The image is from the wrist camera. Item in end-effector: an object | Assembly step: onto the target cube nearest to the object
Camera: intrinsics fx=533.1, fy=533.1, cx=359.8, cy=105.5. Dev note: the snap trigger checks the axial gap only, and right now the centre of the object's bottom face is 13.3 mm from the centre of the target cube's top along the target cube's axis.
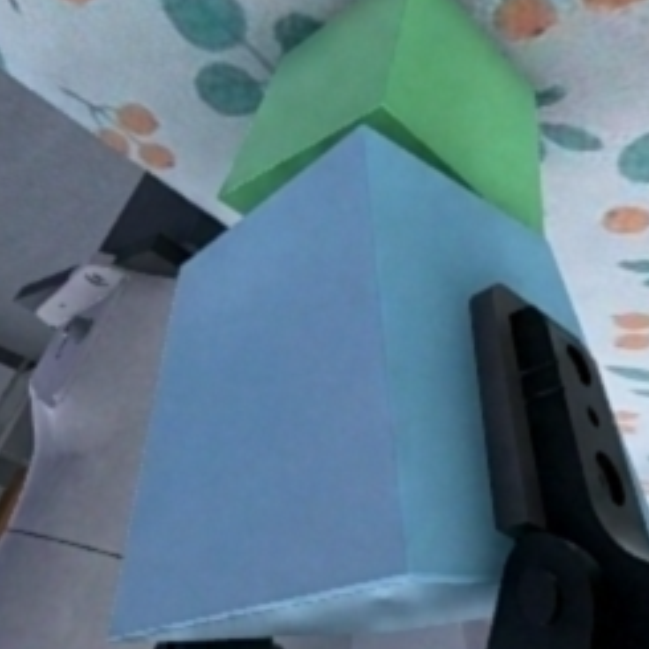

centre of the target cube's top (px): (375, 226)
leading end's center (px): (367, 253)
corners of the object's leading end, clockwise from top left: (179, 266), (362, 121), (549, 240), (370, 334)
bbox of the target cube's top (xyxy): [212, 103, 550, 304]
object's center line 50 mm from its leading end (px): (387, 476)
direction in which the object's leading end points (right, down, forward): [-0.07, -0.68, 0.73]
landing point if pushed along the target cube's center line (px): (375, 211)
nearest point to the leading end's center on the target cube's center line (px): (367, 267)

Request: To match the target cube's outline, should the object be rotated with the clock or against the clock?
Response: with

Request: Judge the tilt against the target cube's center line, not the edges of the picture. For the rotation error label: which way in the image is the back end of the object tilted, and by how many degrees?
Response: Right, 14°

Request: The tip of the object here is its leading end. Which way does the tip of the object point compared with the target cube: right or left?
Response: Left

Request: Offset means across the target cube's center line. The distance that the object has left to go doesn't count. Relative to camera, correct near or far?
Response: Far

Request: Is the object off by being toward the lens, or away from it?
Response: Toward the lens, 7.3 mm.

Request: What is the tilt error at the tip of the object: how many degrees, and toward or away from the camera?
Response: 2° away from the camera
